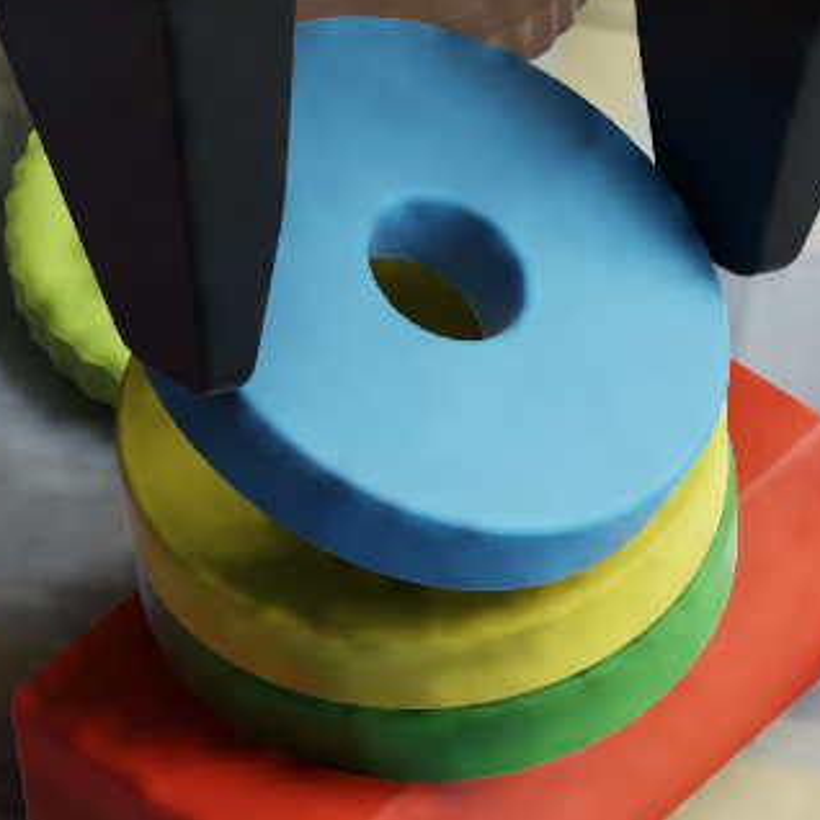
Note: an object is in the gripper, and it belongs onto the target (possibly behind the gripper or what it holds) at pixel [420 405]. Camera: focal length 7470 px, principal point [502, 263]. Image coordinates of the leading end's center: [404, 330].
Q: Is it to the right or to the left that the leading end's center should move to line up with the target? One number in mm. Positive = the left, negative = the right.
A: -1

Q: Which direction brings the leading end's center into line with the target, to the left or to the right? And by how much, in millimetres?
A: right, 1 mm

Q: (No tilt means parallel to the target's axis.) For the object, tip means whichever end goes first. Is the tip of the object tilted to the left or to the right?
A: The tip is tilted to the left.

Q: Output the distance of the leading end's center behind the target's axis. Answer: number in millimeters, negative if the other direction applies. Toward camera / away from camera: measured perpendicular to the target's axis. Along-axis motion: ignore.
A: -2

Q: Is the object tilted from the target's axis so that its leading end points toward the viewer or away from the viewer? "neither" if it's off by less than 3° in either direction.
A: away

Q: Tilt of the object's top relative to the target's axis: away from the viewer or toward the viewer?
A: toward
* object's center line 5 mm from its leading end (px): [431, 290]
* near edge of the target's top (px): [438, 641]
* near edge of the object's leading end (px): [409, 586]
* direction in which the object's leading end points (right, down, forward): [-0.40, 0.57, 0.72]
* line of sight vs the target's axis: 42°
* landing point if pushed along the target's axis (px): [411, 428]
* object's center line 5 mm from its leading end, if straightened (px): [400, 282]
